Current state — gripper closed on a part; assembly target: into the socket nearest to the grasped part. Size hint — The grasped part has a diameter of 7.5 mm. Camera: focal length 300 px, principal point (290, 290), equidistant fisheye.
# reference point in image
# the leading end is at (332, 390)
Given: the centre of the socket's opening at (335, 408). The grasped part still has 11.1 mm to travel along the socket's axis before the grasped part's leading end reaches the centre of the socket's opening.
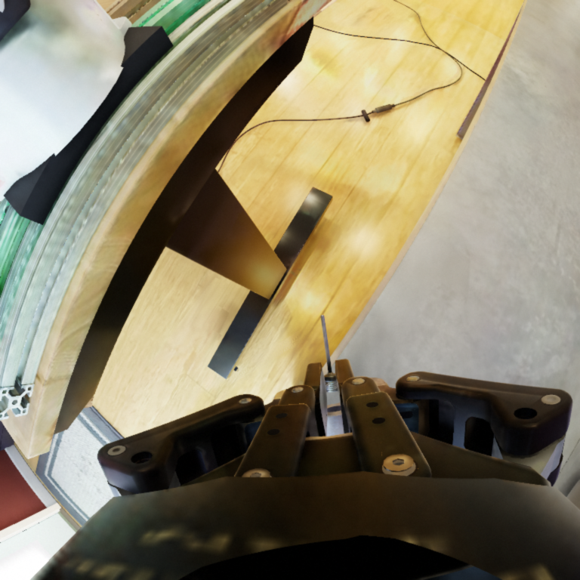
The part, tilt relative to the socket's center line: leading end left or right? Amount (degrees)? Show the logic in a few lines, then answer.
Leading end at (332, 390)
30 mm back along its center line: (324, 331)
If it were straight, that would be at (322, 331)
The difference has a component of 1.7 px right
At about 2.03 px/mm, that's 1.7 / 2.03 = 0.8 mm
Its tail end leans asin(0.8 / 30) = 2° that way, so its leading end points left
Answer: 2 degrees left

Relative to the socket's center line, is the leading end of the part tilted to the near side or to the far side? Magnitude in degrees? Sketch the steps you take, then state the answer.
If it were straight, the part would be seen about 79° from end-on
It's seen about 76° from end-on
Its tail end leans 79 - 76 = 3° to the near side, so its leading end points to the far side
Answer: 3 degrees to the far side

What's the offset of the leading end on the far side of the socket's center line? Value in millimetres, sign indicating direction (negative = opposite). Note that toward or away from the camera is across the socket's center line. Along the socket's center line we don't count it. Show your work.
Leading end at (332, 390), socket at (335, 408)
Gap along the axis ≈ 11.1 mm
Pushed straight in, it lands at (335, 411)
Its miss has a component of 2.7 px to the near side
Scale that way ≈ 0.5 px/mm
Offset = 2.7 / 0.5 = 5.4 mm
Answer: -5.4

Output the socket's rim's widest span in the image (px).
21

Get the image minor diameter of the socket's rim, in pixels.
5

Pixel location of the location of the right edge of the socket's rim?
(345, 407)

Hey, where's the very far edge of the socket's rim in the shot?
(334, 406)

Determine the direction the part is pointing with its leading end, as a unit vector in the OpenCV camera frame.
[0.14, 0.98, -0.11]

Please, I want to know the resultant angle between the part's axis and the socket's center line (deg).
3
